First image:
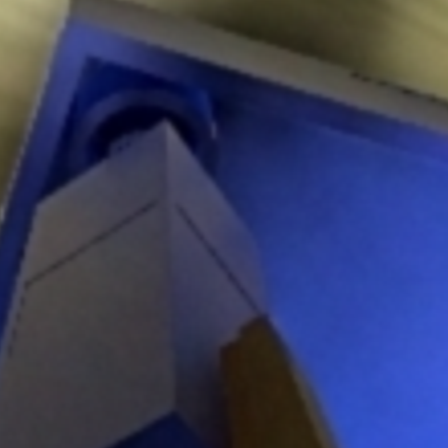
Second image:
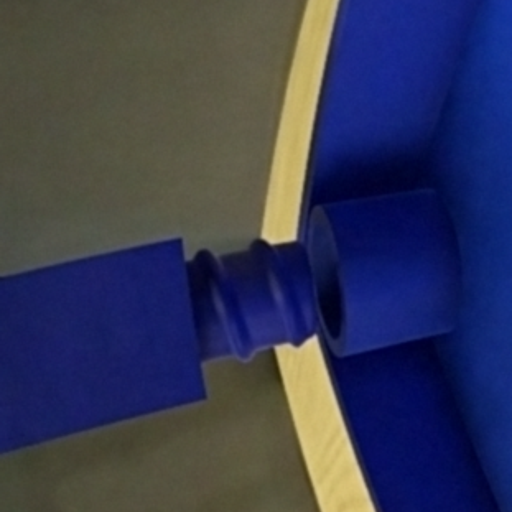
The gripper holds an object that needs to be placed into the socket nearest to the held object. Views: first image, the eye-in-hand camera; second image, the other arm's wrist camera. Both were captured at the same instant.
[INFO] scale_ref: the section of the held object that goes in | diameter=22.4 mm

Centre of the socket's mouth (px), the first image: [143, 159]
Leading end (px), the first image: [146, 175]
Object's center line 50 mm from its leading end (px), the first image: [144, 280]
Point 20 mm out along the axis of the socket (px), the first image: [143, 197]
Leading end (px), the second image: [306, 289]
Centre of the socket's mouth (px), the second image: [325, 281]
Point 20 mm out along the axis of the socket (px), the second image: [235, 301]
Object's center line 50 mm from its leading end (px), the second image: [75, 340]
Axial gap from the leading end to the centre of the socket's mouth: 4.7 mm
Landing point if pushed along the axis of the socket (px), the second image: [328, 284]
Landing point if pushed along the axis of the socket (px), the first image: [146, 166]
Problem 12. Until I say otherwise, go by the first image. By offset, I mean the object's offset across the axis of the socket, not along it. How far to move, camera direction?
1.8 mm toward the camera.
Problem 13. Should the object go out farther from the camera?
No
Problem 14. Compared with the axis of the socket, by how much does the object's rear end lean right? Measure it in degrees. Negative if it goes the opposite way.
-1
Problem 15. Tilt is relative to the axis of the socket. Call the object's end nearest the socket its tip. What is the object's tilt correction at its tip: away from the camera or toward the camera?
The tip needs 2° toward the camera.
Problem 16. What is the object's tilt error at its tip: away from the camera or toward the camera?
The tip is off by 2° away from the camera.
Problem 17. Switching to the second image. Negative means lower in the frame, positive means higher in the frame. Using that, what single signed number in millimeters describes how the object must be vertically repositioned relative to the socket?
+0.7 mm
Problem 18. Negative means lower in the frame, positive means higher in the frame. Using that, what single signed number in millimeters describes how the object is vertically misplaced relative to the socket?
-0.7 mm
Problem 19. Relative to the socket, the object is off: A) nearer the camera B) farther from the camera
A
